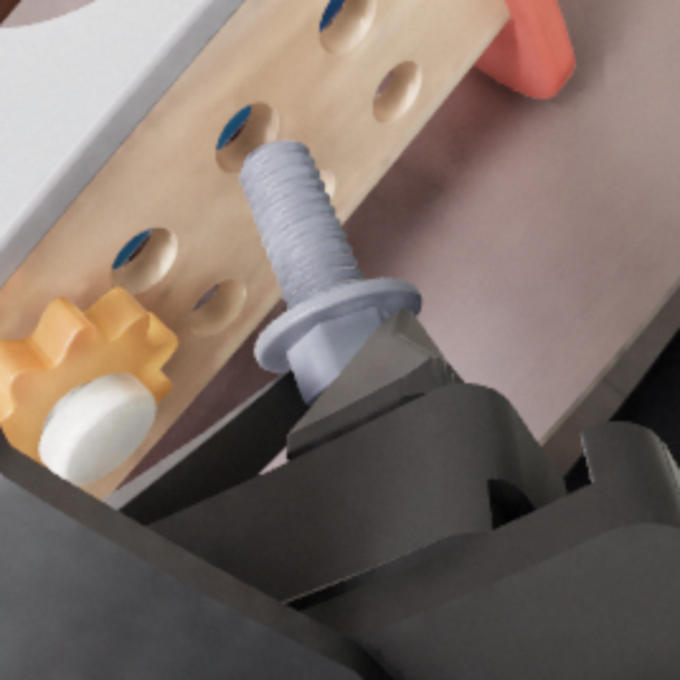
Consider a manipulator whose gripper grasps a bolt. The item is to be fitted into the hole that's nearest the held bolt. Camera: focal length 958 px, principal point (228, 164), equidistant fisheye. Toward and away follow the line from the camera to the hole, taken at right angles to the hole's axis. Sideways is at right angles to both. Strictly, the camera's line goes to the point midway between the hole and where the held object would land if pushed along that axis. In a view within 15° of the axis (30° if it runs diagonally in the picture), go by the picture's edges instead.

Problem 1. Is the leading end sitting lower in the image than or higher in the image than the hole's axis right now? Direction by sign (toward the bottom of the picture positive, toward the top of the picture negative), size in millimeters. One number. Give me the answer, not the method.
-0.2
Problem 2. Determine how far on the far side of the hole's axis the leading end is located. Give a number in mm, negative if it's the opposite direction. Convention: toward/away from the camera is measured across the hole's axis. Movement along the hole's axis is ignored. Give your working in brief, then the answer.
Leading end at (273, 157), hole at (247, 138)
Gap along the axis ≈ 11.7 mm
Pushed straight in, it lands at (238, 130)
Its miss has a component of 12.2 px nearer to the camera
Scale that way ≈ 2.92 px/mm
Offset = 12.2 / 2.92 = 4.2 mm
Final answer: -4.2
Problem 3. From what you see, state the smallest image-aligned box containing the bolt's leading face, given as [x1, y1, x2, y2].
[240, 135, 306, 177]
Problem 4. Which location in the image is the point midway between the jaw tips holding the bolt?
(364, 363)
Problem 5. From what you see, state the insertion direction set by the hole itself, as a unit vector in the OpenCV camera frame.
[-0.61, -0.49, 0.62]
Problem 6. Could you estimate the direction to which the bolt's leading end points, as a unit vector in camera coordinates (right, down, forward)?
[-0.29, -0.80, 0.53]
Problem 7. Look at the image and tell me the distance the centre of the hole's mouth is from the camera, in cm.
20.8 cm
